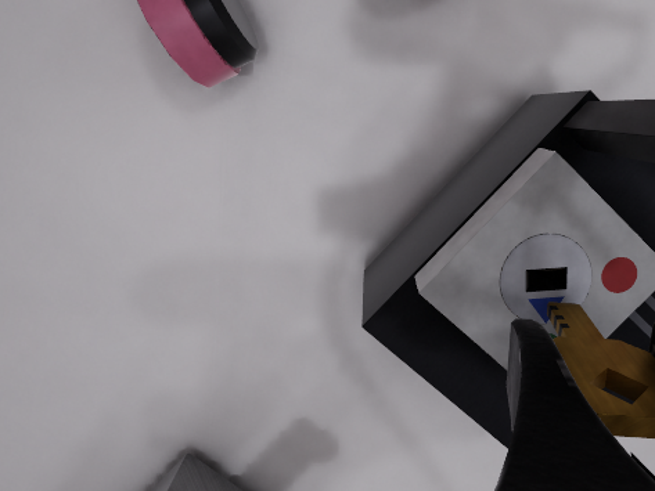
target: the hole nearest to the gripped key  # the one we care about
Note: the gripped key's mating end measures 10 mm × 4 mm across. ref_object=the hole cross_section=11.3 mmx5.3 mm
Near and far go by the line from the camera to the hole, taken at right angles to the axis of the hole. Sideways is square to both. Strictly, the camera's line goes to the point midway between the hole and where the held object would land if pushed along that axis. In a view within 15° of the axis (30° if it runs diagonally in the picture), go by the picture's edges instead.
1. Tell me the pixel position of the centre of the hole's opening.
[546, 279]

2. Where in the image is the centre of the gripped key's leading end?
[560, 305]

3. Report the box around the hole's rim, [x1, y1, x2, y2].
[527, 269, 565, 290]

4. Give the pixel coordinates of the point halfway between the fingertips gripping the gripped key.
[594, 352]

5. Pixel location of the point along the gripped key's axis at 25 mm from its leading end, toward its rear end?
[587, 348]

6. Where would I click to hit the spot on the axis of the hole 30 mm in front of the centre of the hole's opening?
[592, 323]

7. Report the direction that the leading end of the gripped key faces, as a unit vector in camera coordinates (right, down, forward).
[0.04, -0.18, 0.98]

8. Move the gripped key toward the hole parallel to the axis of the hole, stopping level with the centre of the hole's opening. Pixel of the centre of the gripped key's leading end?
[558, 303]

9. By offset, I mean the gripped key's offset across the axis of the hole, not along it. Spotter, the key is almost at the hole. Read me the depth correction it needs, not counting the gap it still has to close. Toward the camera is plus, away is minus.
+8.7 mm

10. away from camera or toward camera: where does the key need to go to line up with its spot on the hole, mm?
toward camera, 8.7 mm

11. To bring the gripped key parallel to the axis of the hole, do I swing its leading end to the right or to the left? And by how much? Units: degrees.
6 degrees left

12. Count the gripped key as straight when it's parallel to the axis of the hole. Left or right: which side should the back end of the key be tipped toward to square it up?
Right
